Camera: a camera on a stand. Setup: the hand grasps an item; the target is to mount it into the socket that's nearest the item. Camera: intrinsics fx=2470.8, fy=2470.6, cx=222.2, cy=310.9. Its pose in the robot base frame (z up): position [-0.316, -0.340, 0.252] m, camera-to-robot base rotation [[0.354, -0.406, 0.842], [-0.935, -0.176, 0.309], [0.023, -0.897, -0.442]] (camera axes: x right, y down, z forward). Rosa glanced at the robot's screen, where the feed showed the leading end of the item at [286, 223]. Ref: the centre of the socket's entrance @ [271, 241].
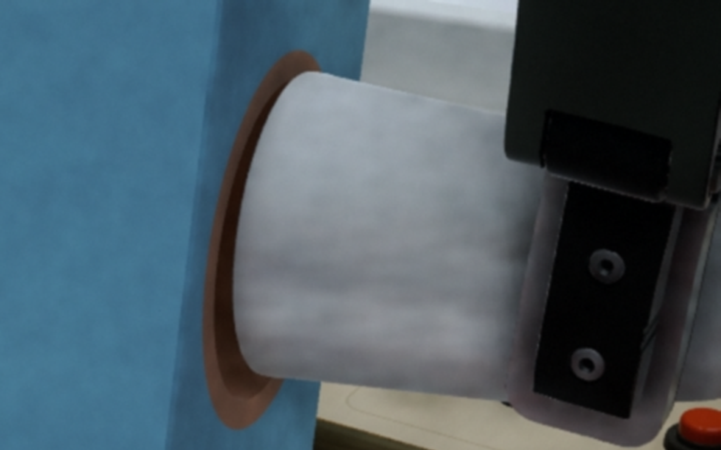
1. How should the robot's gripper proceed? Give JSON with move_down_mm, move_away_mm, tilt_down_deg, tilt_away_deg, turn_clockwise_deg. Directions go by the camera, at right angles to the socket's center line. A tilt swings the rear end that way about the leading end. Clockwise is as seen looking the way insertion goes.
{"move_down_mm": 2.9, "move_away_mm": 1.5, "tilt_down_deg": 0, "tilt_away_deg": 1, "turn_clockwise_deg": 0}
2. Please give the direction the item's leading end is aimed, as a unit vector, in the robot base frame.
[0.01, 1.00, -0.01]
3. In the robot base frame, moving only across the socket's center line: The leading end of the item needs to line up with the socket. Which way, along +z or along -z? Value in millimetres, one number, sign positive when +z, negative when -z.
-3.3
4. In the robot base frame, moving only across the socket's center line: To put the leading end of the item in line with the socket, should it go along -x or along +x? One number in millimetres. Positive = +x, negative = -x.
+0.1
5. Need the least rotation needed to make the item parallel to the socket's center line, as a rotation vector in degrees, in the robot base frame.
[1, 0, 0]
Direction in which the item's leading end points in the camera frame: [-0.93, -0.17, 0.32]
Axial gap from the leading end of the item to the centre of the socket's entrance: 2.2 mm
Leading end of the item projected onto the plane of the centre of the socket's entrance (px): [272, 221]
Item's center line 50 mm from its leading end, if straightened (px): [619, 281]
